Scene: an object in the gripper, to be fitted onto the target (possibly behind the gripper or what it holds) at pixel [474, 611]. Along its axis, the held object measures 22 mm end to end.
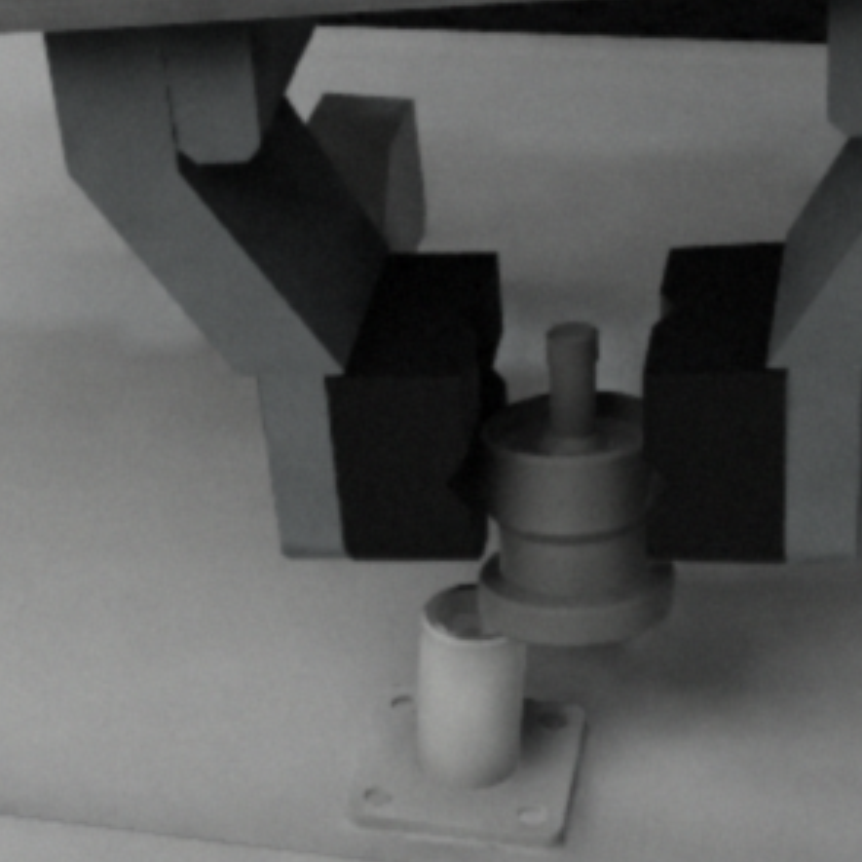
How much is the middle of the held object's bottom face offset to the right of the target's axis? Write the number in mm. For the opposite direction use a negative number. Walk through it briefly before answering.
Bottom at (576, 607), target at (474, 611)
Gap along the axis ≈ 3.8 mm
Pushed straight on, it lands at (573, 648)
Its miss has a component of 101.2 px right
Scale that way ≈ 13.1 px/mm
Offset = 101.2 / 13.1 = 7.7 mm
Final answer: +7.7
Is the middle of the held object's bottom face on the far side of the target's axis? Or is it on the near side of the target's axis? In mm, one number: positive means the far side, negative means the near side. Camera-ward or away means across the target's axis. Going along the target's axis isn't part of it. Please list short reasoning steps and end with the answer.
Bottom at (576, 607), target at (474, 611)
Gap along the axis ≈ 3.8 mm
Pushed straight on, it lands at (573, 648)
Its miss has a component of 32.7 px to the near side
Scale that way ≈ 7.62 px/mm
Offset = 32.7 / 7.62 = 4.3 mm
Final answer: -4.3
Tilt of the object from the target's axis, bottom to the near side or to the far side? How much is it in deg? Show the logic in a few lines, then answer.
If it were straight, the object would be seen about 54° from end-on
It's seen about 64° from end-on
Its top leans 64 - 54 = 10° to the far side, so its bottom points to the near side
Final answer: 10° to the near side
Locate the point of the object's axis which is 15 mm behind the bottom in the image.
(573, 422)
